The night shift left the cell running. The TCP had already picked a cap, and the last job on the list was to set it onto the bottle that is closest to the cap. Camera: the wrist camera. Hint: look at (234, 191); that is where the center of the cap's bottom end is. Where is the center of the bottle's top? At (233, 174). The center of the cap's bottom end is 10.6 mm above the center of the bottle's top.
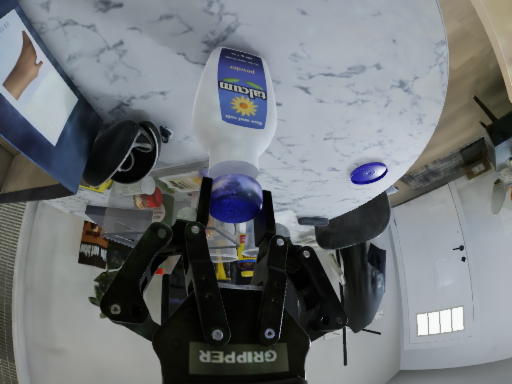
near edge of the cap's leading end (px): (234, 172)
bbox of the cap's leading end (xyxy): [207, 173, 262, 207]
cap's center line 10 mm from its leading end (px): (234, 203)
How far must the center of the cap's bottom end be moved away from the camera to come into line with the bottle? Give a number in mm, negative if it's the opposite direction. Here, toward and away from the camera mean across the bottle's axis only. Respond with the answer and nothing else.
-7
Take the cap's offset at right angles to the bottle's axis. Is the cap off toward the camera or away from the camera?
away from the camera
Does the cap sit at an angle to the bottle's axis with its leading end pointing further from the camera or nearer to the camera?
further
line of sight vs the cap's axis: 51.3 degrees
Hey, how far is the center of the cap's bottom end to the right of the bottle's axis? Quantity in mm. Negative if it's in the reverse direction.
1
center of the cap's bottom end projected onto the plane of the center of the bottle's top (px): (234, 179)
